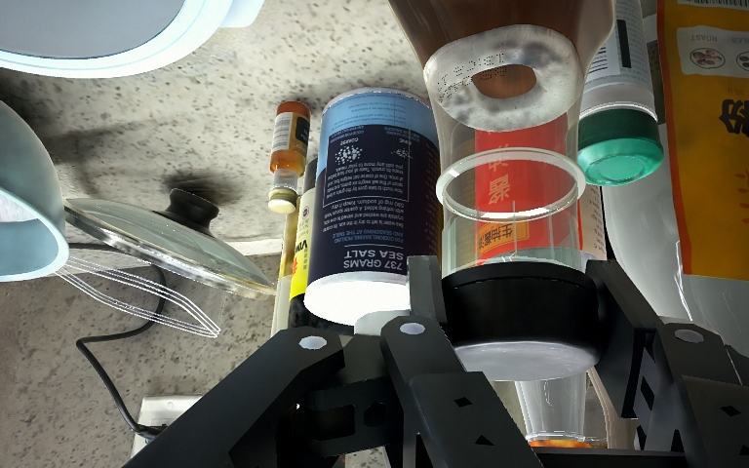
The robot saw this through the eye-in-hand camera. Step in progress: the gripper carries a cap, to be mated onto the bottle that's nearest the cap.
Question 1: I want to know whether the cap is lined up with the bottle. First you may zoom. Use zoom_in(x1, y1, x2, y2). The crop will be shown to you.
zoom_in(370, 150, 660, 440)
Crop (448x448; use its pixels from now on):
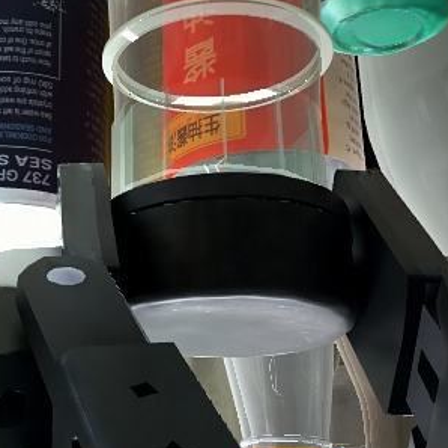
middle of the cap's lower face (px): [219, 218]
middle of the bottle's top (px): [218, 206]
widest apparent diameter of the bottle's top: 217 px
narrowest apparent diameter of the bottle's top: 78 px
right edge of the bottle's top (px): [330, 204]
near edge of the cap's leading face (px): [217, 168]
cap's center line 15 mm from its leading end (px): [224, 310]
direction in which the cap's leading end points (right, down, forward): [0.04, -0.90, 0.44]
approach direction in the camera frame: [0.05, -0.90, 0.43]
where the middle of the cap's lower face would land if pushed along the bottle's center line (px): [219, 206]
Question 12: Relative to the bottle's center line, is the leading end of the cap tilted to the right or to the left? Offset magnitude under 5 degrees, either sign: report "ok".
ok
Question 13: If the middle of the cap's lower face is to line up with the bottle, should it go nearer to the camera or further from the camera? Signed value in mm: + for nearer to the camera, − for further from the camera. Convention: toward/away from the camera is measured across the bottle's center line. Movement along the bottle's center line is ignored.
-0.1
